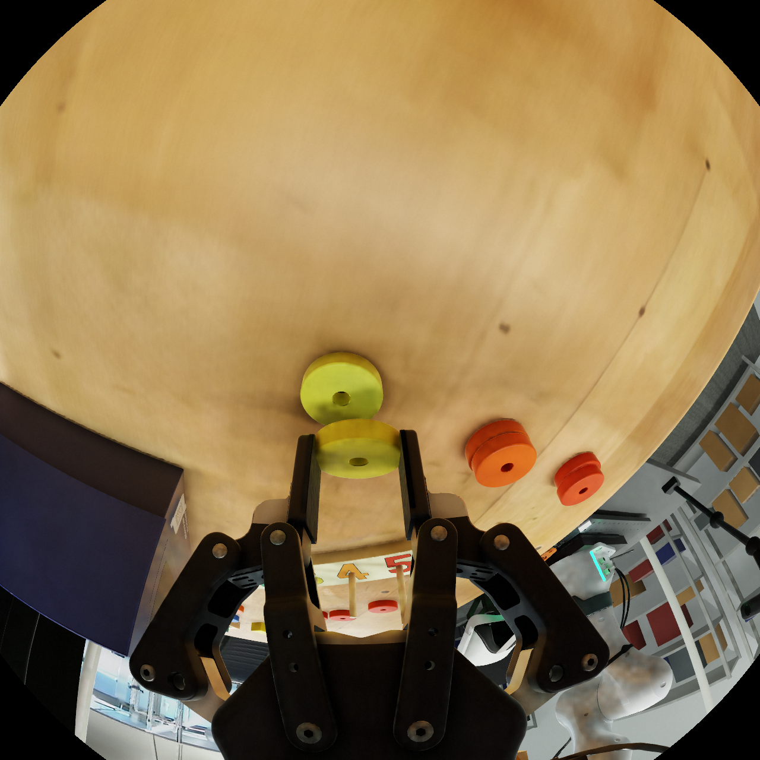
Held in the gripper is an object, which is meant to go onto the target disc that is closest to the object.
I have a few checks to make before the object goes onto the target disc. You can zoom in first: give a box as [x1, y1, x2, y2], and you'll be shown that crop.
[240, 300, 450, 510]
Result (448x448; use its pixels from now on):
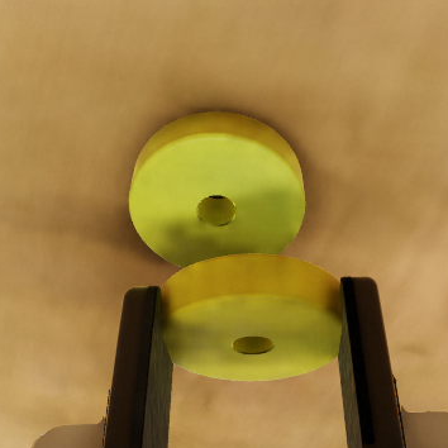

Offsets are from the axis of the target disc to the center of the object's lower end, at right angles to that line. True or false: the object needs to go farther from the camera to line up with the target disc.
False

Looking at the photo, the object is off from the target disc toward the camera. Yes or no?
No

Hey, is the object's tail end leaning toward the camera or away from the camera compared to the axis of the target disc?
Away

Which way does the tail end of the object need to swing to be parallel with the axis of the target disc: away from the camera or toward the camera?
Toward

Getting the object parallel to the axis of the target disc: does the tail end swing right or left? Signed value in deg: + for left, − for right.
0.4

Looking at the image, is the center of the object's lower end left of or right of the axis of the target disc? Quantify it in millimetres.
Right, 7.0 mm

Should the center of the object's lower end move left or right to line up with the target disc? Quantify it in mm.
Left, 7.0 mm
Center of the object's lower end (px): [251, 302]
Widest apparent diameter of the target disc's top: 177 px
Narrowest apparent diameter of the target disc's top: 141 px
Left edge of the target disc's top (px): [127, 209]
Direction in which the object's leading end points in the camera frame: [-0.06, -0.77, 0.64]
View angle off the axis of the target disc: 37.9°
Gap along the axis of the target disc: 15.2 mm
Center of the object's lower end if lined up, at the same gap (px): [214, 262]
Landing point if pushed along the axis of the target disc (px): [250, 251]
